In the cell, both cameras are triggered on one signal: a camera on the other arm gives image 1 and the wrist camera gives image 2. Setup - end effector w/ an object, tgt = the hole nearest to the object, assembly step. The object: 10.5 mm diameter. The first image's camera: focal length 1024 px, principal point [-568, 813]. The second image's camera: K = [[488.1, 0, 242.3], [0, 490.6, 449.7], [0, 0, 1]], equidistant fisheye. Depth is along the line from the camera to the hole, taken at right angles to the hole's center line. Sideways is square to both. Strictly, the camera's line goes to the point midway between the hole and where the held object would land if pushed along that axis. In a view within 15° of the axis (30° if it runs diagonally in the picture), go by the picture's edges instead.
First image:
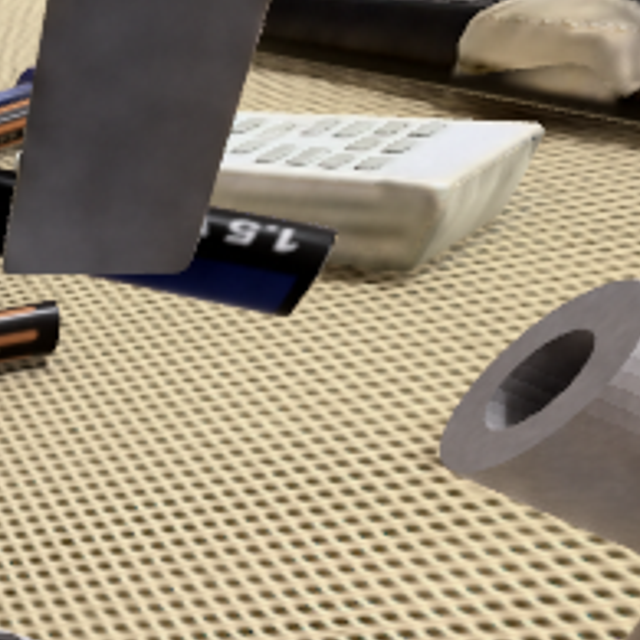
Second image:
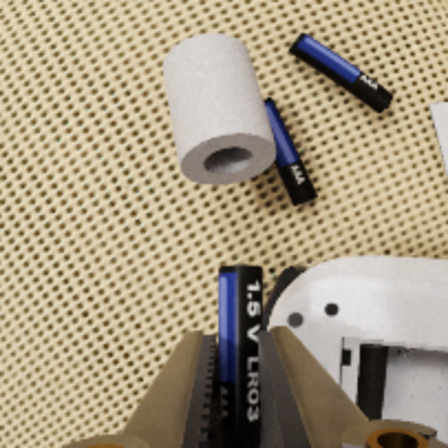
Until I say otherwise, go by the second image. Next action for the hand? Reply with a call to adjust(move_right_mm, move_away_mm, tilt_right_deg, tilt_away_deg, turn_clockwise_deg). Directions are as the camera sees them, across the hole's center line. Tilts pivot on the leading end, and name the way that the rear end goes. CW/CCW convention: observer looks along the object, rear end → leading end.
adjust(2.3, 0.6, 11, -13, 0)
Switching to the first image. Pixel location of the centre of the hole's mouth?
[537, 380]
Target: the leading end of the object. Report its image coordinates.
[315, 275]
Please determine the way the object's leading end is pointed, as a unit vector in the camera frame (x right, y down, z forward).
[0.83, 0.42, -0.37]
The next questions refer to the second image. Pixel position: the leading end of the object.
[240, 265]
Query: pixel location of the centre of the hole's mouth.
[228, 161]
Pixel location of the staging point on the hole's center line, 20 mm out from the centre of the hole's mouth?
[243, 228]
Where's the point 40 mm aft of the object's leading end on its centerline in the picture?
[240, 433]
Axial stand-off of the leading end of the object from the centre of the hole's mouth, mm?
29.5 mm
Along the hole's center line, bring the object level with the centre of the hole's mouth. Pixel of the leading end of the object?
[219, 161]
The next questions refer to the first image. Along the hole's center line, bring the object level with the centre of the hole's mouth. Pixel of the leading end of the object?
[537, 368]
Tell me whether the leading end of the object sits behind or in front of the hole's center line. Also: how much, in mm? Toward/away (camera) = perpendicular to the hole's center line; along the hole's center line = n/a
Behind, 2.1 mm
